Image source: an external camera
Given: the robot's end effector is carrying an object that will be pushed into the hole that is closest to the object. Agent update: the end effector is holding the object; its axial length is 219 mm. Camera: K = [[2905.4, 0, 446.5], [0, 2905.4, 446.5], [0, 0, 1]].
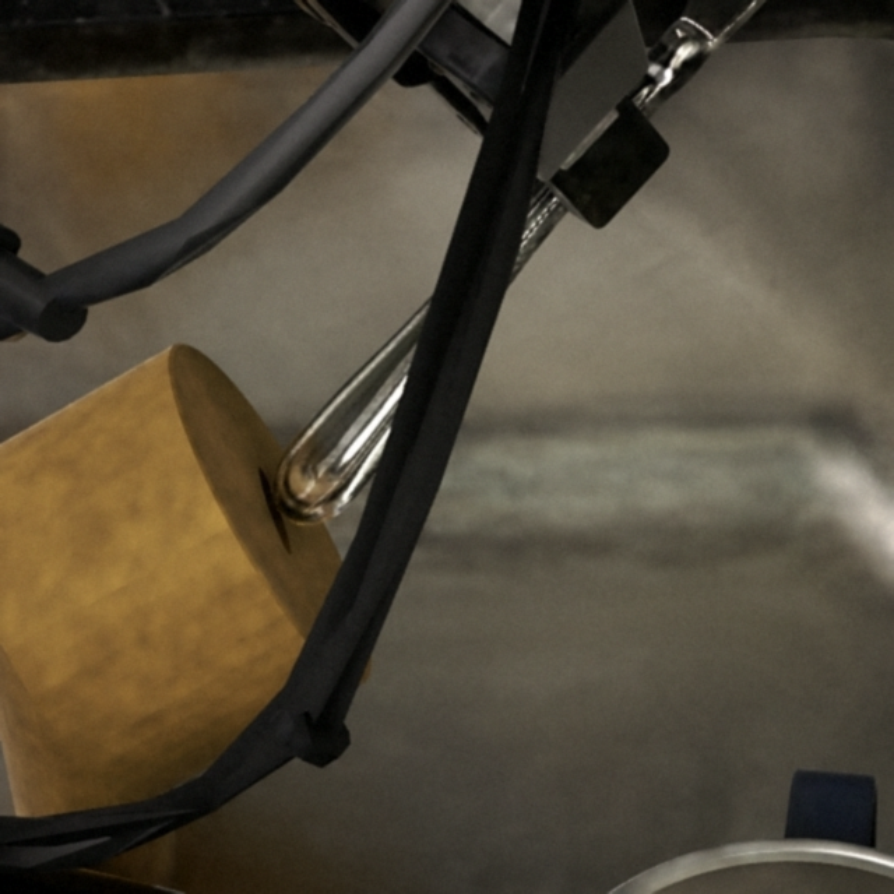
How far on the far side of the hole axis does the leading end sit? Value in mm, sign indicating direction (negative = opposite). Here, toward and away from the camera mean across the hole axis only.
-3
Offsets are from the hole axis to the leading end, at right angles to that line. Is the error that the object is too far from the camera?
No
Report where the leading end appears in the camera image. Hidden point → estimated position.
(283, 514)
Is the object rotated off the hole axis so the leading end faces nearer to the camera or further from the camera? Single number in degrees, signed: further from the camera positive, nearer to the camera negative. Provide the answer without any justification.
-6
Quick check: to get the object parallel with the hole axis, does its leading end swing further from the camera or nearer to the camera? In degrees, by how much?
further, 6 degrees
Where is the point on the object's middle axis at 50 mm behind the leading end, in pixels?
(452, 315)
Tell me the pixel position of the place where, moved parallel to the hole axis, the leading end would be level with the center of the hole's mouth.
(275, 518)
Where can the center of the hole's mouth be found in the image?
(274, 510)
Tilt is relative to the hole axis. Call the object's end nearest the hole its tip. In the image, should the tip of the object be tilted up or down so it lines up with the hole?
up
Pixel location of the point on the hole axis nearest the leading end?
(282, 506)
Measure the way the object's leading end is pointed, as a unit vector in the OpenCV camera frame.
[-0.65, 0.76, 0.05]
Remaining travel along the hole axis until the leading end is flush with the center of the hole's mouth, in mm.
2 mm
